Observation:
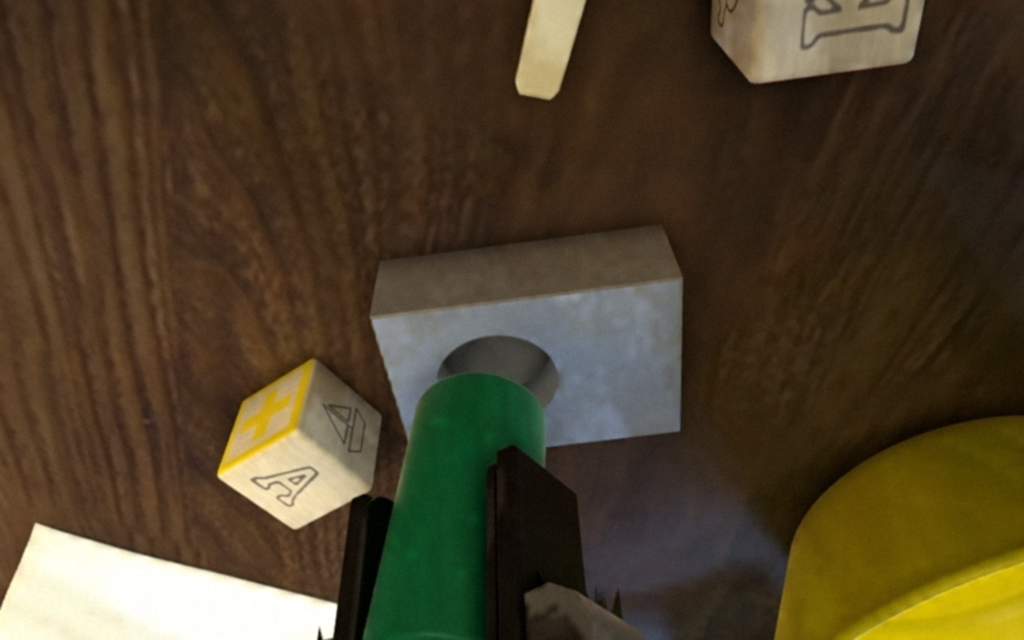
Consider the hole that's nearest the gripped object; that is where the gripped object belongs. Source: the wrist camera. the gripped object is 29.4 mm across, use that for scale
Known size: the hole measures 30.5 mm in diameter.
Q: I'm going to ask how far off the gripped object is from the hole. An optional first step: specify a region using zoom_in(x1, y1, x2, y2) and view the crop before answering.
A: zoom_in(190, 160, 670, 640)
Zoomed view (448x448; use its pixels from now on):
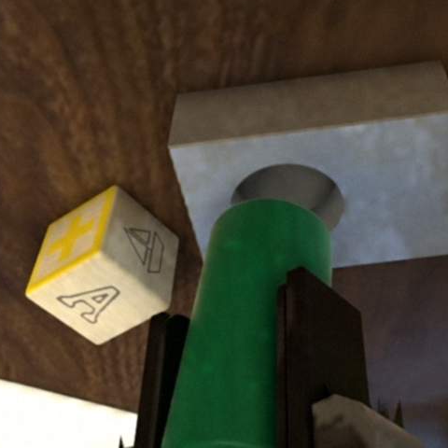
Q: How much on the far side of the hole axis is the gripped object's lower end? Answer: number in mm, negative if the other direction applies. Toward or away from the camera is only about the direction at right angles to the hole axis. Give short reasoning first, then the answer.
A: Leading end at (271, 241), hole at (287, 208)
Gap along the axis ≈ 19.4 mm
Pushed straight in, it lands at (271, 188)
Its miss has a component of 19.7 px toward the camera
Scale that way ≈ 2.83 px/mm
Offset = 19.7 / 2.83 = 7.0 mm
So: -7.0
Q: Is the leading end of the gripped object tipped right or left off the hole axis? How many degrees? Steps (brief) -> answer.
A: Leading end at (271, 241)
50 mm back along its center line: (245, 438)
If it were straight, that would be at (274, 436)
The difference has a component of 28.7 px left
At about 5.47 px/mm, that's 28.7 / 5.47 = 5.2 mm
Its rear end leans asin(5.2 / 50) = 6° that way, so its leading end points right
So: 6° right
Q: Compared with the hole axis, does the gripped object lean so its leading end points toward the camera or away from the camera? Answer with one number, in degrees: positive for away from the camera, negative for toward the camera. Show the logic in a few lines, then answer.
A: Leading end at (271, 241)
50 mm back along its center line: (245, 438)
If it were straight, that would be at (274, 436)
The difference has a component of 2.6 px away from the camera
At about 2.95 px/mm, that's 2.6 / 2.95 = 0.9 mm
Its rear end leans asin(0.9 / 50) = 1° that way, so its leading end points toward the camera
So: -1
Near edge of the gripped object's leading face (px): (269, 196)
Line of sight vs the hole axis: 42°
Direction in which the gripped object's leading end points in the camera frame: [0.06, -0.62, 0.78]
